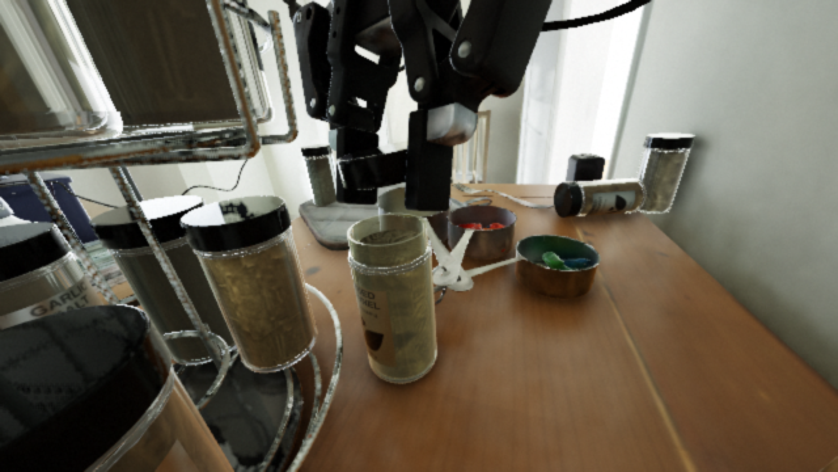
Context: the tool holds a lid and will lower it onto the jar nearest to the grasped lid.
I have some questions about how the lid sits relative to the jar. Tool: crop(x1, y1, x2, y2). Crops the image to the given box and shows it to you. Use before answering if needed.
crop(300, 140, 500, 340)
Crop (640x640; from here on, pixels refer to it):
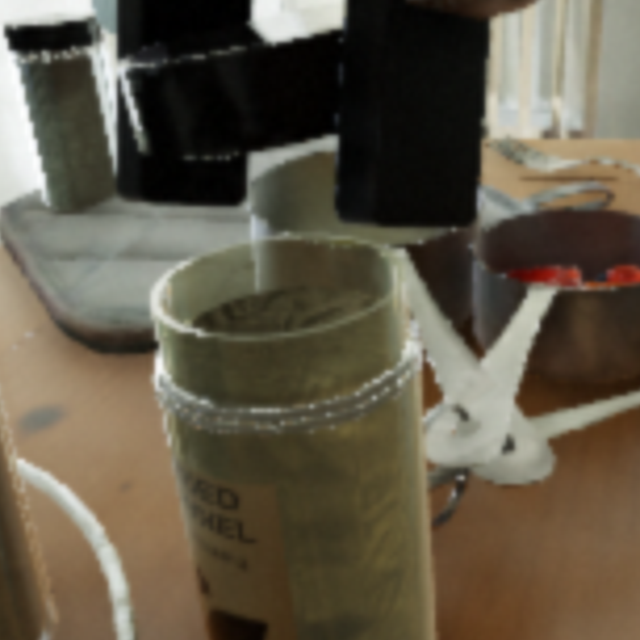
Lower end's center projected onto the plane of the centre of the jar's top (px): [310, 273]
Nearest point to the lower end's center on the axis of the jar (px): [258, 118]
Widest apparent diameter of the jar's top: 257 px
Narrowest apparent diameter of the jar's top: 100 px
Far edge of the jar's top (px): [275, 236]
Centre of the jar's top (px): [279, 280]
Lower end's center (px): [292, 112]
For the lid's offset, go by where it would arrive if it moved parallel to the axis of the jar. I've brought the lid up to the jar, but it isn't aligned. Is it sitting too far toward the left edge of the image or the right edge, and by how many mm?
The right edge, 5.0 mm
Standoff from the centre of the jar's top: 25.7 mm
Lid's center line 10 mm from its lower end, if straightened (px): [284, 42]
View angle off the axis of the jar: 67.1°
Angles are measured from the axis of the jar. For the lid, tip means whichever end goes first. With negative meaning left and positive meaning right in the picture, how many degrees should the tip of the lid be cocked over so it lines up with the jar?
-6.8°
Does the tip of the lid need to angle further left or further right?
Further left
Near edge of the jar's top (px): [283, 338]
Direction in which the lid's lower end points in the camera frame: [0.19, 0.90, 0.39]
